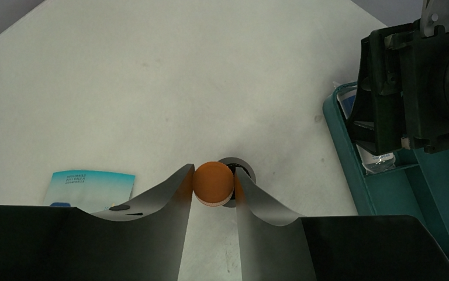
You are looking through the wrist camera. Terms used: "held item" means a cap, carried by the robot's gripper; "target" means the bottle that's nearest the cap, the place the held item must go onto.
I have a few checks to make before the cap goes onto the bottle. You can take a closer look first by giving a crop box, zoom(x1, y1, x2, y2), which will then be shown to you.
zoom(150, 140, 280, 270)
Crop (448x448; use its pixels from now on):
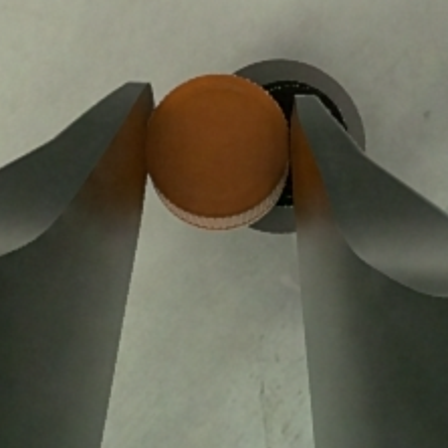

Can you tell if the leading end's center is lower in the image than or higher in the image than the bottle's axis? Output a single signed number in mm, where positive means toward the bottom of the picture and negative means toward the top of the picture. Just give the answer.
4.3

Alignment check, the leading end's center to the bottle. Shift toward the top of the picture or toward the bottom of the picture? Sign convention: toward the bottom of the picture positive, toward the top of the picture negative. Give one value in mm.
-4.3

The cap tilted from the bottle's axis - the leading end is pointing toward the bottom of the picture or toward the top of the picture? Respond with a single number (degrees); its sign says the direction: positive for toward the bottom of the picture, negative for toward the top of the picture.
12

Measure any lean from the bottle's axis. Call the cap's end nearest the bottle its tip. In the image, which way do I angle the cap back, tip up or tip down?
Tip up
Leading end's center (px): [219, 160]
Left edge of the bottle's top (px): [237, 140]
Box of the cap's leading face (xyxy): [150, 94, 288, 232]
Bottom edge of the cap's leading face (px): [218, 232]
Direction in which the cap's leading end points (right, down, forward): [-0.01, 0.41, 0.91]
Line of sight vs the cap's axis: 12 degrees

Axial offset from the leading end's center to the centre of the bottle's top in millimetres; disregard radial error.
Hard to tell when looking along the axis: roughly 0 to 8 mm. A side view would settle it.
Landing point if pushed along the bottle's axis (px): [219, 160]
